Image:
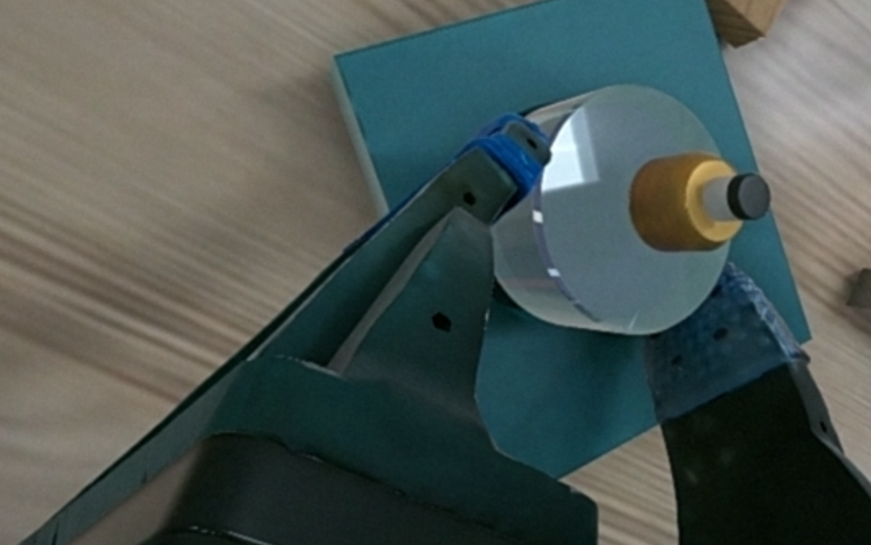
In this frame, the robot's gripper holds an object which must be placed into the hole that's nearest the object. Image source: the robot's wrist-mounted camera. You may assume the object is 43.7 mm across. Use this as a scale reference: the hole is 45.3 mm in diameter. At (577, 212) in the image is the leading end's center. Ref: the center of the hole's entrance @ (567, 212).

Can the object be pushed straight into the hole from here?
No. Swing the object's rear end 5° toward the bottom of the picture and 12° nearer to the camera, pivoting on its leading end. Then push it straight in.
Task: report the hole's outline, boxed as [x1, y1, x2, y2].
[458, 102, 665, 324]
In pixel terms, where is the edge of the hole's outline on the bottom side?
(560, 324)
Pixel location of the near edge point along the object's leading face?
(476, 204)
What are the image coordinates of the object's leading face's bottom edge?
(575, 325)
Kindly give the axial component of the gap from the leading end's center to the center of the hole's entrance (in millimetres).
5.4 mm
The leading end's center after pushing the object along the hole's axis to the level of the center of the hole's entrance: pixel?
(568, 212)
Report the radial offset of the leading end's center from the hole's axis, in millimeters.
0.1 mm
